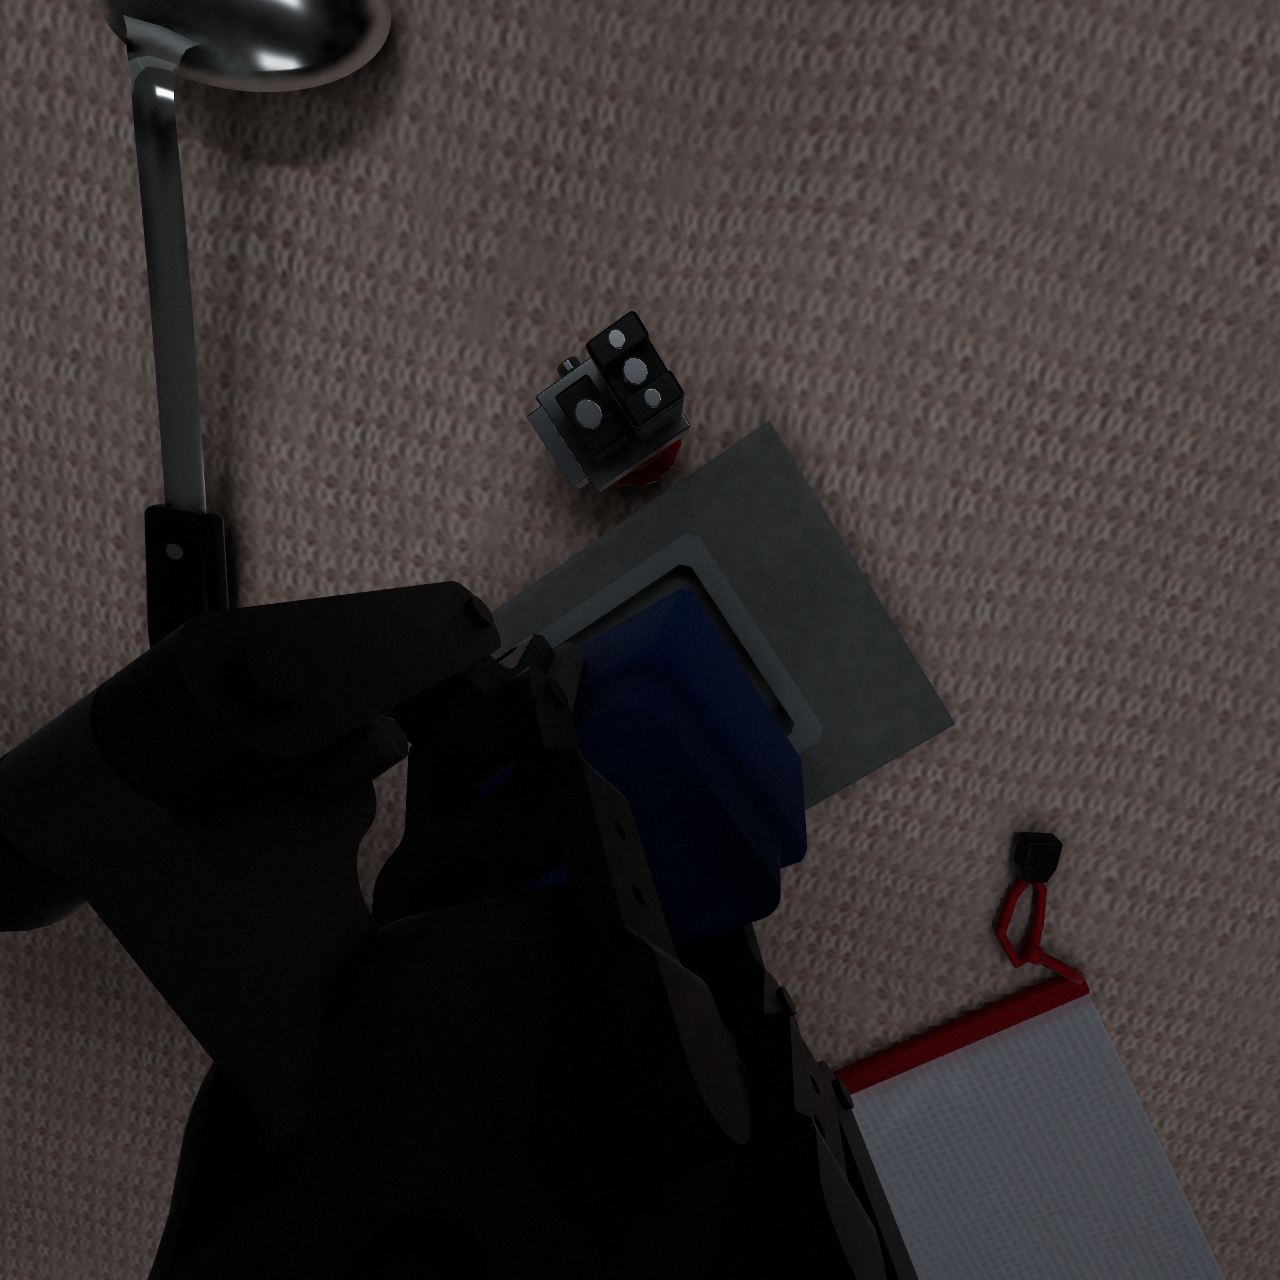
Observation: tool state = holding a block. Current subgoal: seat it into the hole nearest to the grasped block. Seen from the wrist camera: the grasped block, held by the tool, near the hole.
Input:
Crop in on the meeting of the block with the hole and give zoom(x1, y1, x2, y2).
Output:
zoom(430, 500, 890, 960)
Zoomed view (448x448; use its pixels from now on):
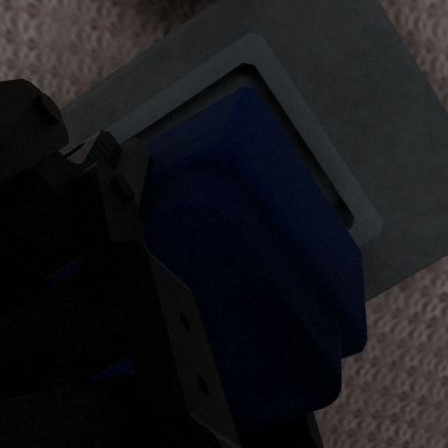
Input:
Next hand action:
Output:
Tilt the block's back end 8° right and 12° towards the camera, pivoting on its leading end. Shift the block 1.1 mm towards the camera. Then guide it straight in.
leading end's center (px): (217, 218)
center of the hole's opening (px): (218, 197)
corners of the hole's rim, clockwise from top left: (79, 172), (249, 58), (358, 223), (190, 324)
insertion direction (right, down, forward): [0.05, -0.20, 0.98]
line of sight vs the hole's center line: 17°
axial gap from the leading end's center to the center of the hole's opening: 16.4 mm
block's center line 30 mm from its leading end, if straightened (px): (213, 260)
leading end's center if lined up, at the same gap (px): (217, 215)
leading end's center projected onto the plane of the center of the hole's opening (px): (218, 201)
